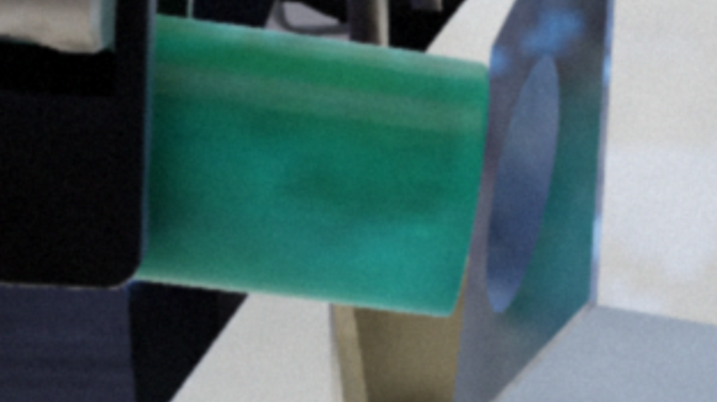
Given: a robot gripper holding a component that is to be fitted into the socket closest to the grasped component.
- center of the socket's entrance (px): [520, 183]
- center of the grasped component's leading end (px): [468, 189]
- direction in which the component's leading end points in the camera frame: [0.98, 0.14, 0.16]
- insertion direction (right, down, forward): [0.95, 0.19, 0.25]
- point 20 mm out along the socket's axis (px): [363, 152]
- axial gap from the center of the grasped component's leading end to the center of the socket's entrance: 6.5 mm
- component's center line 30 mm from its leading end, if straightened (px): [223, 142]
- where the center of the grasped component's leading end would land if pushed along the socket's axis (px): [518, 199]

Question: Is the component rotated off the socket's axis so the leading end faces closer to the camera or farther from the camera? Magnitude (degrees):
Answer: closer, 5°

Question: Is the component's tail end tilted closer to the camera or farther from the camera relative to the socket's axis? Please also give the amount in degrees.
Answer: farther, 5°

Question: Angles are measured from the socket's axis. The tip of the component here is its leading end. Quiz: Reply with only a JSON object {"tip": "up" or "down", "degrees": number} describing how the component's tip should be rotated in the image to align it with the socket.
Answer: {"tip": "down", "degrees": 3}

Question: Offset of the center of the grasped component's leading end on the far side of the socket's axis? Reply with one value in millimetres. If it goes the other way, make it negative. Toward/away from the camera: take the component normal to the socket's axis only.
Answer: -1.0

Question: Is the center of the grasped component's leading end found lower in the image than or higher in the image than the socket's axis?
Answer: lower

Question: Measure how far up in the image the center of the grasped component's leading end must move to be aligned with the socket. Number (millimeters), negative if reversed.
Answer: +2.0
